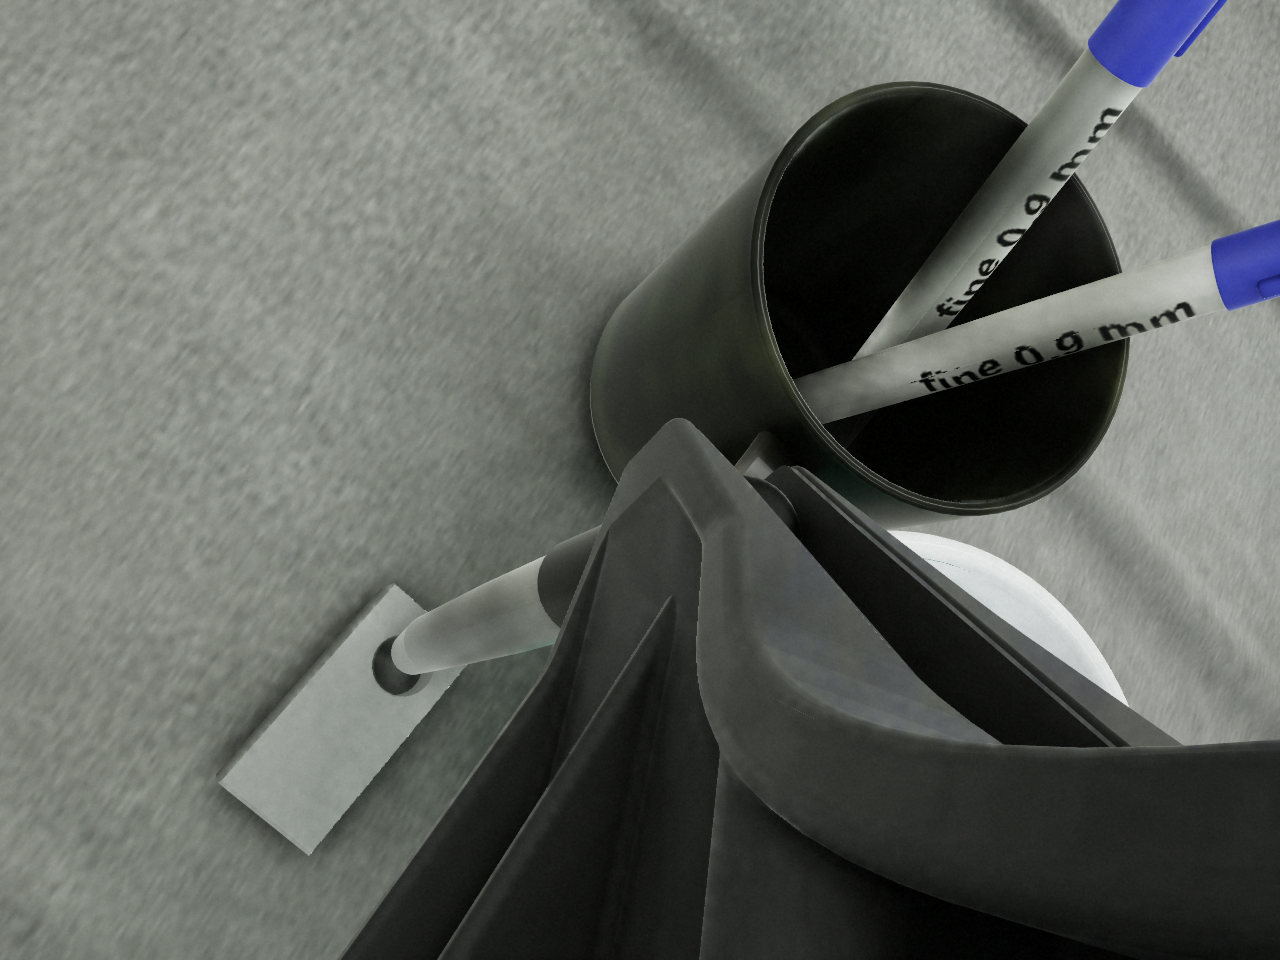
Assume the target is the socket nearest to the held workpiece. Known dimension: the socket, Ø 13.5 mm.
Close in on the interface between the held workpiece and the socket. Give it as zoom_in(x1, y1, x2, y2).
zoom_in(330, 600, 470, 740)
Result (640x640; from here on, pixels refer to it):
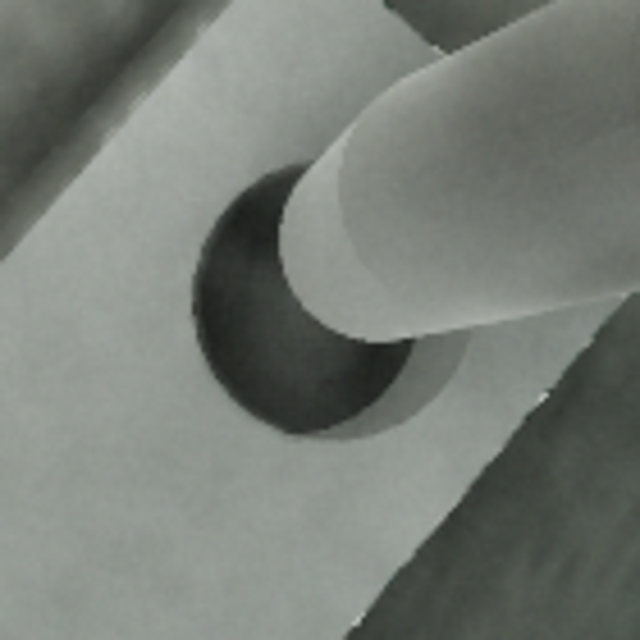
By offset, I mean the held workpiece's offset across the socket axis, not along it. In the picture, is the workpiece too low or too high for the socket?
It's too high in the picture.
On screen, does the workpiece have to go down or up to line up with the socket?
Down
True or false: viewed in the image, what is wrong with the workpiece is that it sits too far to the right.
True
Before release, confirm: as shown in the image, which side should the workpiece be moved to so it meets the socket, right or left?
Left
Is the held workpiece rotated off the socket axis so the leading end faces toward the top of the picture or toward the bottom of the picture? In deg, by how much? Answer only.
6 degrees down
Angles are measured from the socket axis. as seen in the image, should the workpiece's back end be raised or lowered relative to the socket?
it should be lowered.
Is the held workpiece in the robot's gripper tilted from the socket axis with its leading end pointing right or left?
left
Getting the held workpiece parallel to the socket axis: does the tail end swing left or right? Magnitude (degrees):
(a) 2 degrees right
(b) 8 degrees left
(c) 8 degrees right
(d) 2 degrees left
d
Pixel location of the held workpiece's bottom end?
(370, 246)
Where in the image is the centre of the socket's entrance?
(335, 299)
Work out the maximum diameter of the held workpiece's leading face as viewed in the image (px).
193
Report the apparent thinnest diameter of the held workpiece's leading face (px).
189
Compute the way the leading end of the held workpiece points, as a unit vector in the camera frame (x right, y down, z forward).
[-0.40, 0.25, 0.88]
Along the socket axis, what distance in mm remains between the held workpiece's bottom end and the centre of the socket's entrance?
Hard to tell from nearly end-on: roughly 0 to 15 mm. A look from the side would help.
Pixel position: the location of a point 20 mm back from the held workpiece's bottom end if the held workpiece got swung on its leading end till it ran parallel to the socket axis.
(450, 240)
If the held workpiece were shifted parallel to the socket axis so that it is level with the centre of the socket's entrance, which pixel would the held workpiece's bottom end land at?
(360, 246)
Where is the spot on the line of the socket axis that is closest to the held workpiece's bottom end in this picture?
(344, 298)
